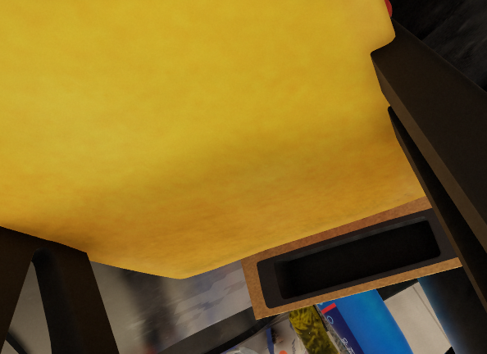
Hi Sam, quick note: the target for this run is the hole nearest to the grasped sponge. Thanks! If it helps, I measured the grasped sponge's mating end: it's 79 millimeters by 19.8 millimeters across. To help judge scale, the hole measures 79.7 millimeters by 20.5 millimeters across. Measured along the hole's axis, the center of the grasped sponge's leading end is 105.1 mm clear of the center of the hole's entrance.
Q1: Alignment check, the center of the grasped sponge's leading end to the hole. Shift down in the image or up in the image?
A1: down

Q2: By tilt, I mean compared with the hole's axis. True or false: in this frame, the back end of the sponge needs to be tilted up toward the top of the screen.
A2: False

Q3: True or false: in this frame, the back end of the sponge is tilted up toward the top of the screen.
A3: True

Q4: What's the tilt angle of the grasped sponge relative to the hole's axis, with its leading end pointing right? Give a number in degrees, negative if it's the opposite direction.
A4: 3

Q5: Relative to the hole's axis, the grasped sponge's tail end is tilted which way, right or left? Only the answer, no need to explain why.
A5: left

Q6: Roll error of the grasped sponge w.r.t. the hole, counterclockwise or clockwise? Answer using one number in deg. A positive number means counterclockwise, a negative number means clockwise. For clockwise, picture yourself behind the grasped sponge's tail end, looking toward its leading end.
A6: 1

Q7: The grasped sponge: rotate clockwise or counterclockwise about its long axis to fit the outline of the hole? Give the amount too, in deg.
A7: clockwise, 1 degree
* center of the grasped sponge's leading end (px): (289, 210)
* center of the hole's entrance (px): (350, 259)
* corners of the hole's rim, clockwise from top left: (271, 261), (425, 214), (442, 256), (282, 300)
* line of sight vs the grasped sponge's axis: 26 degrees
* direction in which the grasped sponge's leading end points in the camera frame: [0.48, 0.32, 0.82]
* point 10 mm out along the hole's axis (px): (345, 259)
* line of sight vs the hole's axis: 11 degrees
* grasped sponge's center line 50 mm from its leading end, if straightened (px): (204, 183)
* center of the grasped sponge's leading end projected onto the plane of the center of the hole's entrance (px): (359, 232)
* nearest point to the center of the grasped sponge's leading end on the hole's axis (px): (274, 255)
